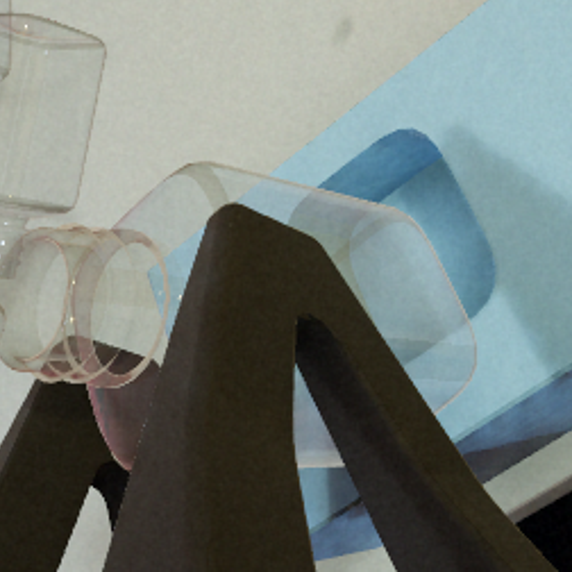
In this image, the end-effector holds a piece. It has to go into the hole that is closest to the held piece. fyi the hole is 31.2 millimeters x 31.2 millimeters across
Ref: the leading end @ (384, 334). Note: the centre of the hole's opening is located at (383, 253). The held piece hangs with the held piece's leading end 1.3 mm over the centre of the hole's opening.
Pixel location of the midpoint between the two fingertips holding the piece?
(184, 291)
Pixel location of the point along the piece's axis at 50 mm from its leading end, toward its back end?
(101, 305)
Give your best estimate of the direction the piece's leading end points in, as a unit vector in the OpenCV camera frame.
[0.63, 0.28, 0.73]
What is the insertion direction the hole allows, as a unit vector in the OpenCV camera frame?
[0.56, 0.28, 0.78]
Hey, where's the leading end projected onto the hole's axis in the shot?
(378, 252)
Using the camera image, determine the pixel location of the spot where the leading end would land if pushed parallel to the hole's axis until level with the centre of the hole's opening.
(389, 335)
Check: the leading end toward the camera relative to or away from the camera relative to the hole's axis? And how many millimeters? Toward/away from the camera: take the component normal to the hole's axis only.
Toward, 2.8 mm
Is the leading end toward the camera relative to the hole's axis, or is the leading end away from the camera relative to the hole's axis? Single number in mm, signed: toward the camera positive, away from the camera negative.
+2.8
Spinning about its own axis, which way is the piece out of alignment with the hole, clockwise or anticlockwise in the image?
It's out anticlockwise.
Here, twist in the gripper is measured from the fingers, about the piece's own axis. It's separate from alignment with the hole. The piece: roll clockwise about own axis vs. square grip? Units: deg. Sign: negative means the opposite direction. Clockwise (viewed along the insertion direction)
-3
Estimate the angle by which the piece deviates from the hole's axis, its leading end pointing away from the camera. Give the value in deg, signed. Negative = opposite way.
-5
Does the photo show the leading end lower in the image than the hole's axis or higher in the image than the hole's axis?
Lower
